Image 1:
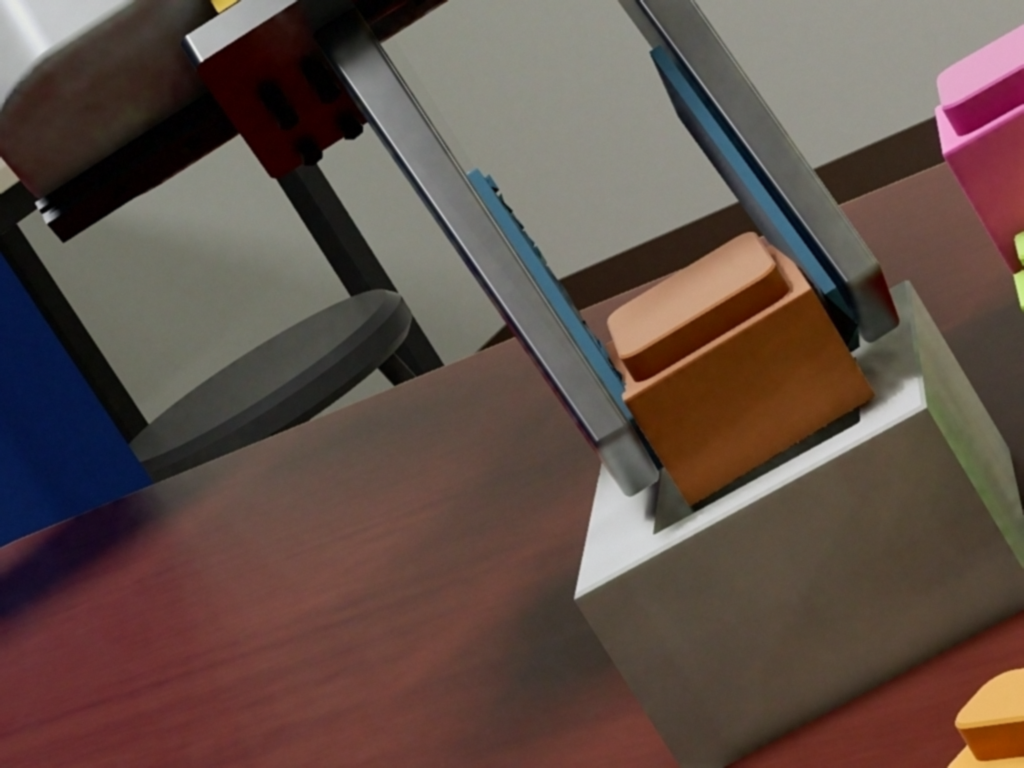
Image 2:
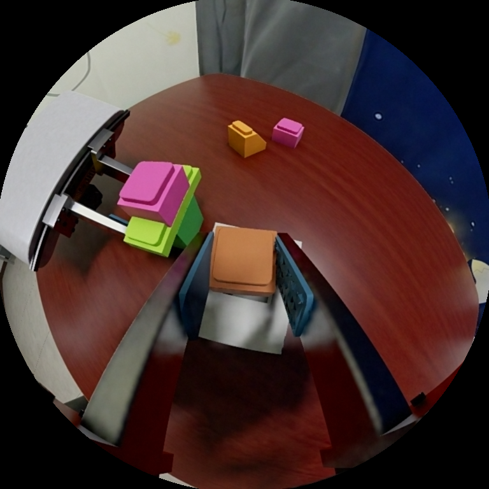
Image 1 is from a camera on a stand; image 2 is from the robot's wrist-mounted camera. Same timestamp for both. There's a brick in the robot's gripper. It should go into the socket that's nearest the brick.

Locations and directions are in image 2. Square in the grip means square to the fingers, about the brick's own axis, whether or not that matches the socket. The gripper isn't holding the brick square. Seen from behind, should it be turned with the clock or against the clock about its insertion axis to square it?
It should be turned against the clock.
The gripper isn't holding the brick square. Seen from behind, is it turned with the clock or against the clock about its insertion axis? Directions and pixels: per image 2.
It's turned with the clock.
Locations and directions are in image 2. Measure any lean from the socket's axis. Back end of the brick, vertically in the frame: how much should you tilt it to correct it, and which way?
4°, down
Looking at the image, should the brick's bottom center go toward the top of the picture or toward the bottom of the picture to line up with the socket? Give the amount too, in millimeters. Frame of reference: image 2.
0 mm
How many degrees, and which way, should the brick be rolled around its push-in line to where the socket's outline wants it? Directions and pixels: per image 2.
8° clockwise.
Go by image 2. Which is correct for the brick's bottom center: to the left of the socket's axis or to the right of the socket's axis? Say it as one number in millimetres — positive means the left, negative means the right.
3
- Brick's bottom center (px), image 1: [767, 422]
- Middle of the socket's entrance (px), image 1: [757, 443]
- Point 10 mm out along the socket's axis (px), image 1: [723, 388]
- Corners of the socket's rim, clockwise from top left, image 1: [662, 462], [856, 356], [860, 422], [652, 535]
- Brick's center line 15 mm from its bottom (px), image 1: [717, 340]
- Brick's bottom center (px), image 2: [242, 267]
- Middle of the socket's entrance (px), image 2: [247, 269]
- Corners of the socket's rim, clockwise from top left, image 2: [227, 236], [281, 248], [270, 304], [212, 290]
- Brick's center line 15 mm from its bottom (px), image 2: [243, 259]
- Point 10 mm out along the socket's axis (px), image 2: [248, 265]
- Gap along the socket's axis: 2 mm
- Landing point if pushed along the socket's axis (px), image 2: [242, 268]
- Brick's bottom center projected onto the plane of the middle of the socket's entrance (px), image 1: [774, 433]
